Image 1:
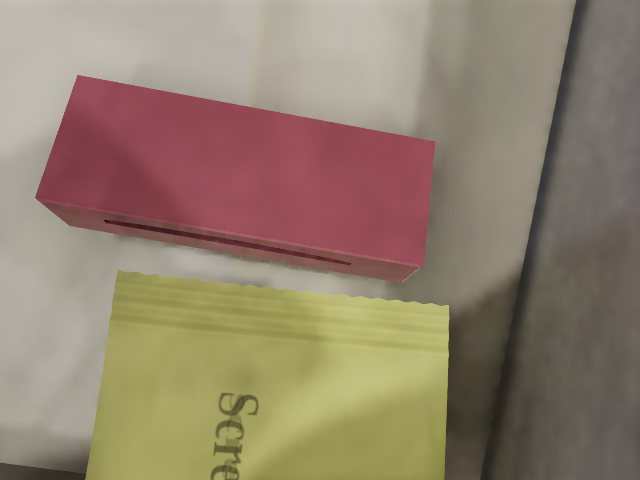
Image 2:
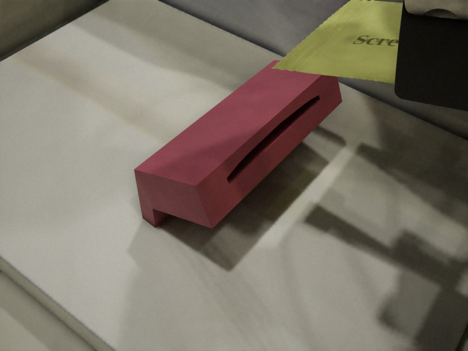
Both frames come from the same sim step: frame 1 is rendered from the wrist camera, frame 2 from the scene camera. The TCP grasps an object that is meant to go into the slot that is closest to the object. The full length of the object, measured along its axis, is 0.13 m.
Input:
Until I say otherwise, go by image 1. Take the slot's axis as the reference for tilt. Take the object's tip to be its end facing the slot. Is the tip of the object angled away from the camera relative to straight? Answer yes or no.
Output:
no
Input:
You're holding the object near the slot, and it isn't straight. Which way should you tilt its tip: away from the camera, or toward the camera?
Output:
away
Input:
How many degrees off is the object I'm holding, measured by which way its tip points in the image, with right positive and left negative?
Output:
-4°
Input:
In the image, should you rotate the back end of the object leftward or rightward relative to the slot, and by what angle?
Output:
Leftward, 4°
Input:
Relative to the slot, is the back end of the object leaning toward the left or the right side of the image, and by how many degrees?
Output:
Toward the right side, 4 degrees
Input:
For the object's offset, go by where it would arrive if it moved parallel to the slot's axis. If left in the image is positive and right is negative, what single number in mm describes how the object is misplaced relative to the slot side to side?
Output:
-13 mm
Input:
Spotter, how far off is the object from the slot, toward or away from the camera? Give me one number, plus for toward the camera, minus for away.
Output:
+36 mm
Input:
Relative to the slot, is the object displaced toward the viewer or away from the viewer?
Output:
Toward the viewer
